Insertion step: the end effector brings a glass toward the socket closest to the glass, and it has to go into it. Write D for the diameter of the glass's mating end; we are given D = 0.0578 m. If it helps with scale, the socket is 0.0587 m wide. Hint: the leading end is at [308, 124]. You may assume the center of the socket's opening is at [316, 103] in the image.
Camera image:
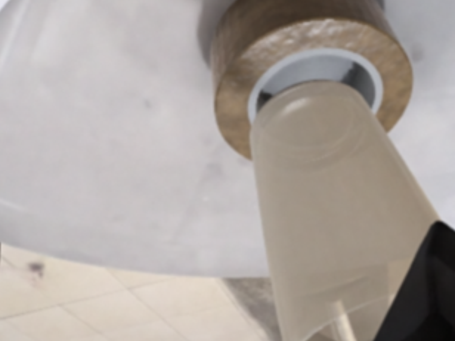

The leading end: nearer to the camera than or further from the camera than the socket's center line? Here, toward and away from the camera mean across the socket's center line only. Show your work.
Leading end at [308, 124], socket at [316, 103]
Gap along the axis ≈ 20.7 mm
Pushed straight in, it lands at [300, 94]
Its miss has a component of 13.8 px nearer to the camera
Scale that way ≈ 1.53 px/mm
Offset = 13.8 / 1.53 = 9.0 mm
So: Nearer
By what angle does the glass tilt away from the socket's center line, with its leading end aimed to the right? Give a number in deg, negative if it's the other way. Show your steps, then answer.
Leading end at [308, 124]
50 mm back along its center line: [342, 214]
If it were straight, that would be at [334, 216]
The difference has a component of 8.1 px to the right
At about 2.64 px/mm, that's 8.1 / 2.64 = 3.1 mm
Its tail end leans asin(3.1 / 50) = 4° that way, so its leading end points to the left
So: -4
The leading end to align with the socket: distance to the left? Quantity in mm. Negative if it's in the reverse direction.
-6.1
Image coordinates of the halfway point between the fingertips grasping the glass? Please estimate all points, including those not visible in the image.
[380, 290]
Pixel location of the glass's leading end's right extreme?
[364, 106]
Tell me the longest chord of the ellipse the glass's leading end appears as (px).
119
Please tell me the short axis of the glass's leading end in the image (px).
82
